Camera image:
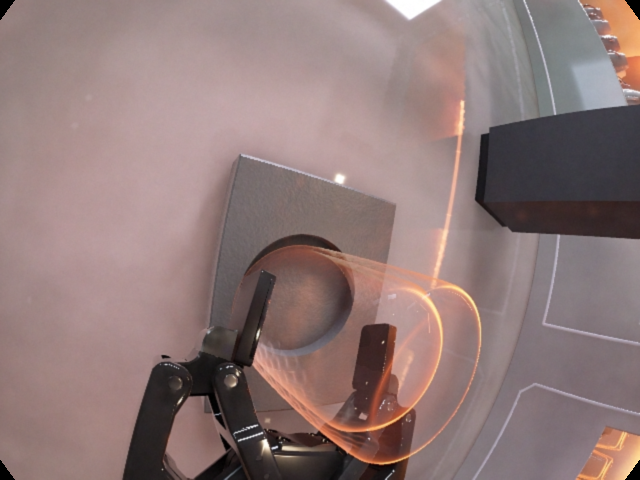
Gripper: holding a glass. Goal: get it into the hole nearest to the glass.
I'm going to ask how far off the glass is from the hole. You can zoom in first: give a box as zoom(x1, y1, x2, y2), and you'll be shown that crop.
zoom(150, 120, 500, 470)
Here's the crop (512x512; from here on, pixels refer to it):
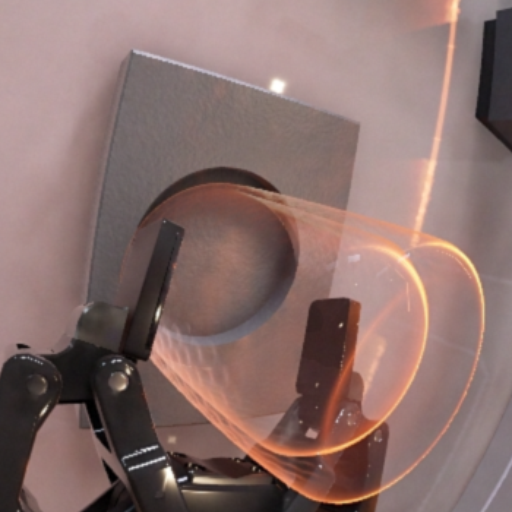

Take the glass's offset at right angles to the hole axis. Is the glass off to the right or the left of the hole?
It's off to the left.

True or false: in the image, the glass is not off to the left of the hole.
False

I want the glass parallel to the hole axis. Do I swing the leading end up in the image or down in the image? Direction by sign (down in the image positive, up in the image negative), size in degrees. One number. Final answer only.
-2

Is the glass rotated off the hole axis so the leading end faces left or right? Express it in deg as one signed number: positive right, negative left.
-1

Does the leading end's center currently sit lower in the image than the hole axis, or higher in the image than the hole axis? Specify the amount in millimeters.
4 mm lower

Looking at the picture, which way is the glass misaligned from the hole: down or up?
Down

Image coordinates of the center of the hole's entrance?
(222, 261)

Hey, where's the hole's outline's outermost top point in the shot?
(221, 166)

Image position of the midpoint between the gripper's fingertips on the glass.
(265, 251)

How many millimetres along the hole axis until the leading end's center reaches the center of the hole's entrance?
13 mm

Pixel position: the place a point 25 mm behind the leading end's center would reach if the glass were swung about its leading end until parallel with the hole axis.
(248, 304)
